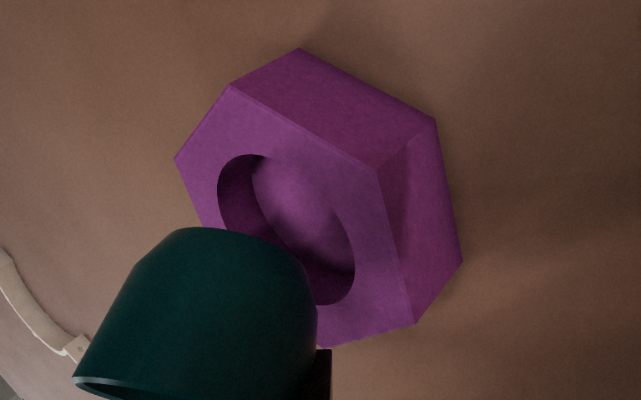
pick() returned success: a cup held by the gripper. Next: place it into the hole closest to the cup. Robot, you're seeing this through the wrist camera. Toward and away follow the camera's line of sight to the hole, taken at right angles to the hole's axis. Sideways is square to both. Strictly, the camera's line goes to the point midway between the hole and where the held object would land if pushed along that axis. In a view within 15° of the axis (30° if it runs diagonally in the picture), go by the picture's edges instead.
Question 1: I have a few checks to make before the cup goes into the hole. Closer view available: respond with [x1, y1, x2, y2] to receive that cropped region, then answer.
[20, 20, 400, 400]
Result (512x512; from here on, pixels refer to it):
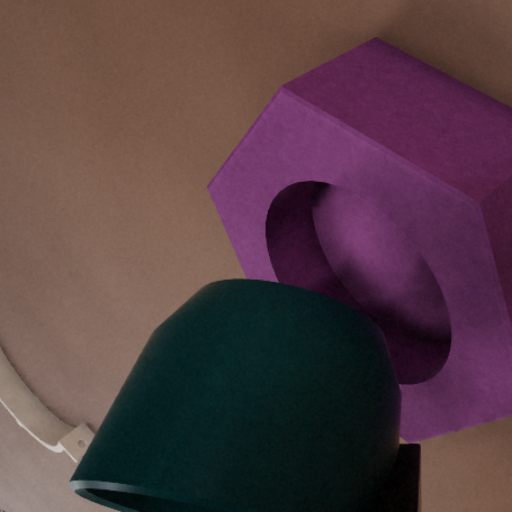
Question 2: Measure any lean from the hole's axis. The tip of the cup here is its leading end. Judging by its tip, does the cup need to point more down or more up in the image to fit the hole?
down
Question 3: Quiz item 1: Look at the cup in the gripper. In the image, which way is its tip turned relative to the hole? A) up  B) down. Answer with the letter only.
A
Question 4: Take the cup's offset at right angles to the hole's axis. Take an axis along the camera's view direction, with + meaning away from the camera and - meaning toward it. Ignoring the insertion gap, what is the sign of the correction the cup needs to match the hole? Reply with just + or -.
-
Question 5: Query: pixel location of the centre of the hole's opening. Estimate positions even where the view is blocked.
(351, 288)
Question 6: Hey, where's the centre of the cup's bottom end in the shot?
(291, 323)
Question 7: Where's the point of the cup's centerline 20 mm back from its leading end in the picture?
(267, 408)
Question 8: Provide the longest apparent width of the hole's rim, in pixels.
241
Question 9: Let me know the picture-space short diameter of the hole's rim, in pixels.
133
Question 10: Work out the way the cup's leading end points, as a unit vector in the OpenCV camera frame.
[0.19, -0.86, 0.47]
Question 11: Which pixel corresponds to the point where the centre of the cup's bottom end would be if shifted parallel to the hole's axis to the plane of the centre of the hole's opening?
(343, 281)
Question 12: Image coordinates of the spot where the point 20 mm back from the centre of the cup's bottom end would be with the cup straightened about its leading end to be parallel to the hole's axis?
(225, 377)
